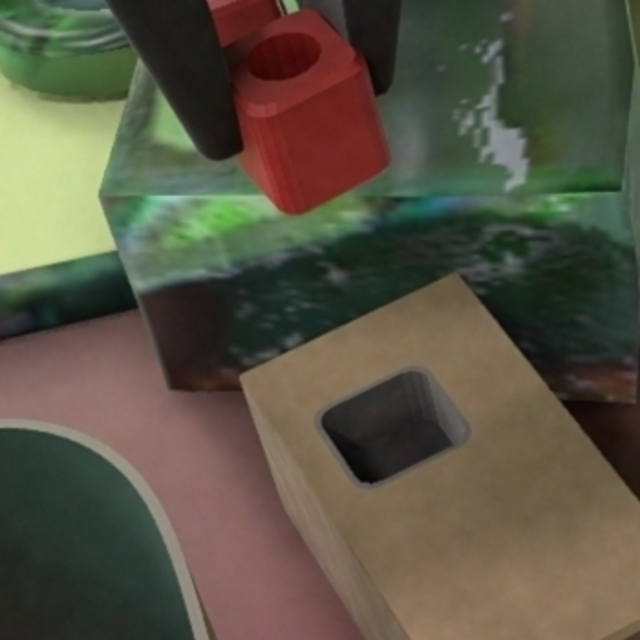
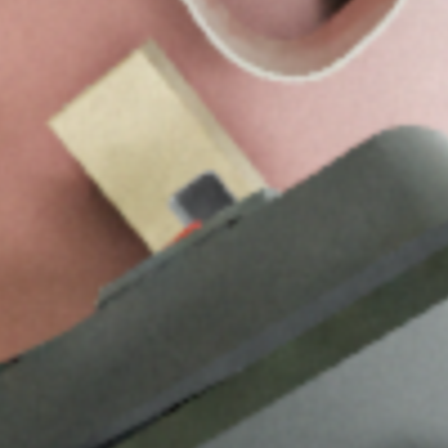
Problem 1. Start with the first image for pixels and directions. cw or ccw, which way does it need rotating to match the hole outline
cw

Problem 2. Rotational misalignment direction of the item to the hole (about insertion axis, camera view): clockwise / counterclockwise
counterclockwise

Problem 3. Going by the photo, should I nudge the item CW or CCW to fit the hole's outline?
Nudge it 3° CW.
